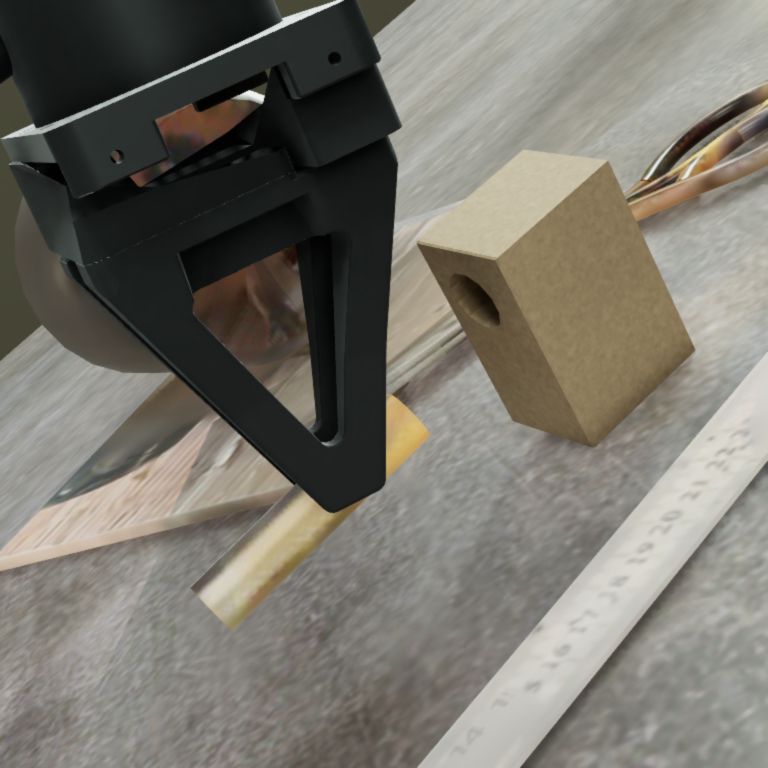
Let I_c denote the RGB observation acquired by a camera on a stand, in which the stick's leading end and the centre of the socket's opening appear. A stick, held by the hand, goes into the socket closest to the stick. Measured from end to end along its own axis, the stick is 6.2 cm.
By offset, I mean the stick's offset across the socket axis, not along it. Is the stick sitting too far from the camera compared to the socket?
No
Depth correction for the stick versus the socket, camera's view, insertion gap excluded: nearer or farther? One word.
farther
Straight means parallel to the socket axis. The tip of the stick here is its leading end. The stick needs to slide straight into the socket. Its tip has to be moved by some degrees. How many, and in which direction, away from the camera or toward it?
12 degrees, away from the camera.
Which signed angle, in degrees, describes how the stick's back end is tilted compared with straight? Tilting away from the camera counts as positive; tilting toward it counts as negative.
+12°
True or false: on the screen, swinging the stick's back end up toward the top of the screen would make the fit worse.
False
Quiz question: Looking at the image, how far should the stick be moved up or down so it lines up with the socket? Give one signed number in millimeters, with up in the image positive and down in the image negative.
+9.4 mm
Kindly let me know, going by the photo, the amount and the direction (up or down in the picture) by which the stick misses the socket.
Down, 9.4 mm
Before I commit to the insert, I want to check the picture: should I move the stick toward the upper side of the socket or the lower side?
Move it toward the upper side in the picture.
